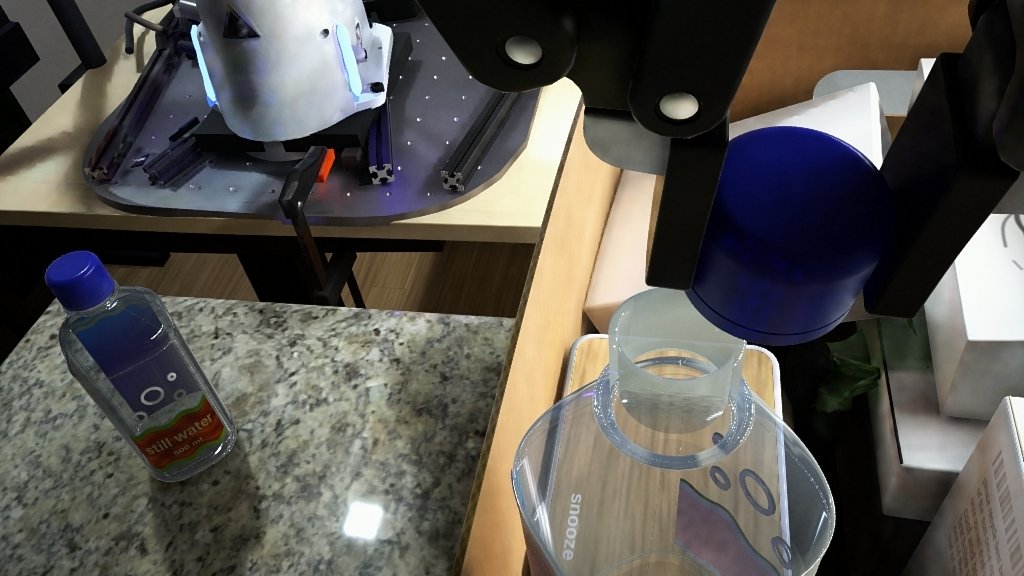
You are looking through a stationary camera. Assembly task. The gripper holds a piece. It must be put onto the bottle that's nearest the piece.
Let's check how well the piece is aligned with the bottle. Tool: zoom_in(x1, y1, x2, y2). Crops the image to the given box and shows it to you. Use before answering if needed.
zoom_in(520, 20, 1000, 500)
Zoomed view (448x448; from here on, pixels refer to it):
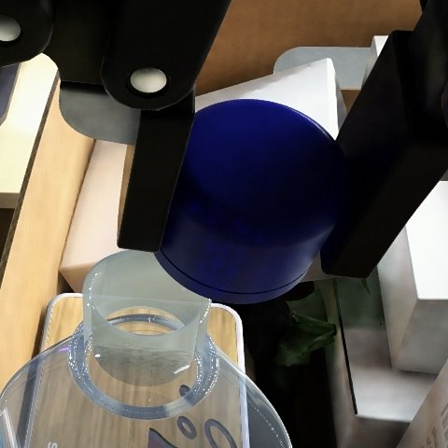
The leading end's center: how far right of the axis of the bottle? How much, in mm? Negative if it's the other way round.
14
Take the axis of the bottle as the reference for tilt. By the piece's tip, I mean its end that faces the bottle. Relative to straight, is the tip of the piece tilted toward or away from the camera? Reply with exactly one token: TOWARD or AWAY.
AWAY
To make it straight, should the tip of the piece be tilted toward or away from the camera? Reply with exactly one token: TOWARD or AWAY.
TOWARD
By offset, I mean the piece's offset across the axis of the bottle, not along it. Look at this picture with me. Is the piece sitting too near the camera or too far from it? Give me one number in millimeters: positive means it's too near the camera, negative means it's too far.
-6 mm
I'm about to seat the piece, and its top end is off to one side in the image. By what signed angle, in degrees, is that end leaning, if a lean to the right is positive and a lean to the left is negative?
6°
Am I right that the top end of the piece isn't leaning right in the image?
No
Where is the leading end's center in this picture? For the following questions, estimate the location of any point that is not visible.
(228, 232)
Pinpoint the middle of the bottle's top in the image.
(146, 292)
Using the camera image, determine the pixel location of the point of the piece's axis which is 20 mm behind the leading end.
(256, 166)
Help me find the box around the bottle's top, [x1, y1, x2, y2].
[82, 247, 211, 343]
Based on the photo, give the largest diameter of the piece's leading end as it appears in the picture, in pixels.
169 px
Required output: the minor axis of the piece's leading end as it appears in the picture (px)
133 px
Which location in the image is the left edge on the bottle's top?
(82, 283)
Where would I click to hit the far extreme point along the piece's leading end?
(236, 169)
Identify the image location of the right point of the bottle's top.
(212, 300)
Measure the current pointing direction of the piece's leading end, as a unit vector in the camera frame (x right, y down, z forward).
[0.05, 0.52, 0.85]
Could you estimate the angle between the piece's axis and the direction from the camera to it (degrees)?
35°
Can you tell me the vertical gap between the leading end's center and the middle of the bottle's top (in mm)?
13 mm
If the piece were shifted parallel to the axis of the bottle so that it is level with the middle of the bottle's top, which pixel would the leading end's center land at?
(221, 277)
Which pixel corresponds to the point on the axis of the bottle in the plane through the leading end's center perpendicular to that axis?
(149, 247)
